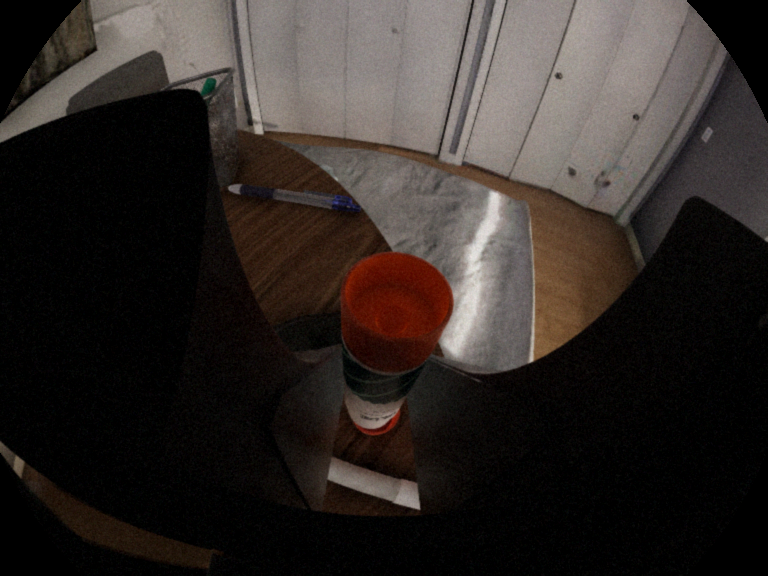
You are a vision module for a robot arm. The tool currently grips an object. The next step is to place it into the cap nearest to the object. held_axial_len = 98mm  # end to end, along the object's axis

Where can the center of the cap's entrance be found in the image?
(375, 410)
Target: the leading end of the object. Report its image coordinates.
(370, 407)
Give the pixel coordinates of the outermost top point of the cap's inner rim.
(375, 388)
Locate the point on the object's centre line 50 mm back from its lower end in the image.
(379, 371)
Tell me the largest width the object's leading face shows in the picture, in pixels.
45 px
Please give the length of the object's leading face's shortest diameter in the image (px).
42 px
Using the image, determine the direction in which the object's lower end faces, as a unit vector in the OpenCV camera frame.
[-0.11, 0.63, 0.77]
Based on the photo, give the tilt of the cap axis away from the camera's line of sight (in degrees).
7 degrees
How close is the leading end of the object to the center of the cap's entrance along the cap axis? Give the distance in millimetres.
Unclear from nearly end-on: about 0 to 11 mm. A look from the side would help.
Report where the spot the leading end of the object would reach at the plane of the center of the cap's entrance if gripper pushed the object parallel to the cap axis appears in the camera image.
(370, 408)
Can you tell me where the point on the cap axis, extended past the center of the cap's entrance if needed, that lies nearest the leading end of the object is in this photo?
(375, 409)
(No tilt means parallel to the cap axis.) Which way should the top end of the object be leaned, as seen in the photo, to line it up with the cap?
Left
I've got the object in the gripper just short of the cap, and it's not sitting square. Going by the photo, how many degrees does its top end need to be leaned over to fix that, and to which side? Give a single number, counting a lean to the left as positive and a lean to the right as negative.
2°
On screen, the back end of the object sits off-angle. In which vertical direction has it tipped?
Up
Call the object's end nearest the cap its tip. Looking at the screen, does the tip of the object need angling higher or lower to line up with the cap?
Higher
